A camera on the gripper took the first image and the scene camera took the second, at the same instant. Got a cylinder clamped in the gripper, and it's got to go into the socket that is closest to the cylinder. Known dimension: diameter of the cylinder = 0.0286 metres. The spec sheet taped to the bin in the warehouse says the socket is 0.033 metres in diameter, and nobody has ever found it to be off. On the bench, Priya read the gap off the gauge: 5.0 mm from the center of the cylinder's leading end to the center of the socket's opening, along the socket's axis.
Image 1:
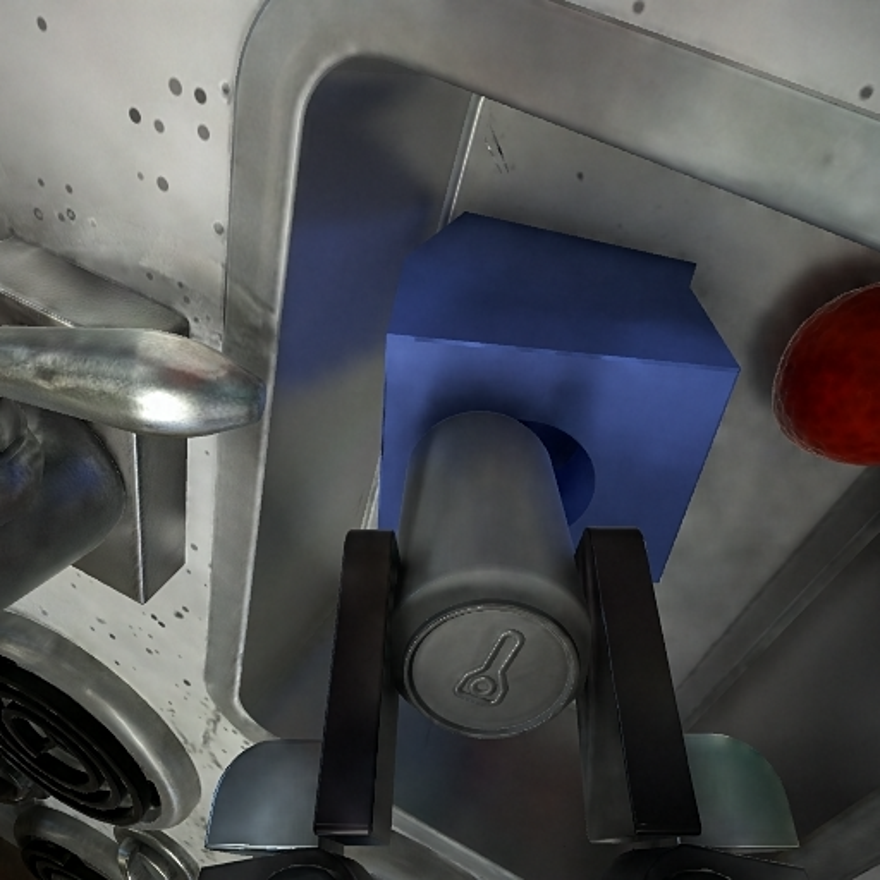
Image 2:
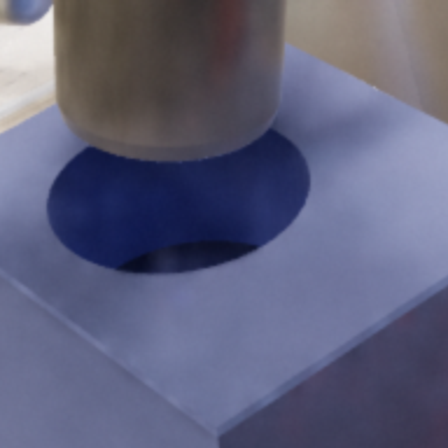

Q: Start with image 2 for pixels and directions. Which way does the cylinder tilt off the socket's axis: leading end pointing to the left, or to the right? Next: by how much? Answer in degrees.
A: Left, 8°

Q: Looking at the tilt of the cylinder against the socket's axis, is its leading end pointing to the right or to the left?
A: Left
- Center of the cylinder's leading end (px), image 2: [168, 109]
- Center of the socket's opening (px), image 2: [177, 190]
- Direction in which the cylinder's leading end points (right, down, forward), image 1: [0.02, -0.43, 0.90]

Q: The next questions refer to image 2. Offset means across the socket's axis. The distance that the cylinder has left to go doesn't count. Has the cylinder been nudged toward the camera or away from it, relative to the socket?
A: Away from it

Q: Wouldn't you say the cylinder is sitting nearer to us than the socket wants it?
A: No
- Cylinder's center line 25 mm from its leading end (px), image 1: [483, 545]
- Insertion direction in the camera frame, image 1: [0.05, -0.57, 0.82]
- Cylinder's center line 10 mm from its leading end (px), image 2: [169, 37]
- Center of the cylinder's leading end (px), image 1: [478, 473]
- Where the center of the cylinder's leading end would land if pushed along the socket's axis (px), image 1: [478, 458]

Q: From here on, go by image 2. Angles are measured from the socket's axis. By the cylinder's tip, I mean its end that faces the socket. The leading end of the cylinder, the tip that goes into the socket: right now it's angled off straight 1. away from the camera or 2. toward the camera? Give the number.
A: 2

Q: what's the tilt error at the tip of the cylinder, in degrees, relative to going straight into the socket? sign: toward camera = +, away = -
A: +5°
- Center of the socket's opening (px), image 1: [515, 485]
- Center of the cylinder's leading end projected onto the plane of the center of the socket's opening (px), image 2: [172, 142]

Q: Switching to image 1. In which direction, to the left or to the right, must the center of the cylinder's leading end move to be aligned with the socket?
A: Right

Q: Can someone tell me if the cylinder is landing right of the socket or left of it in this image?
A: It's landing left of it.
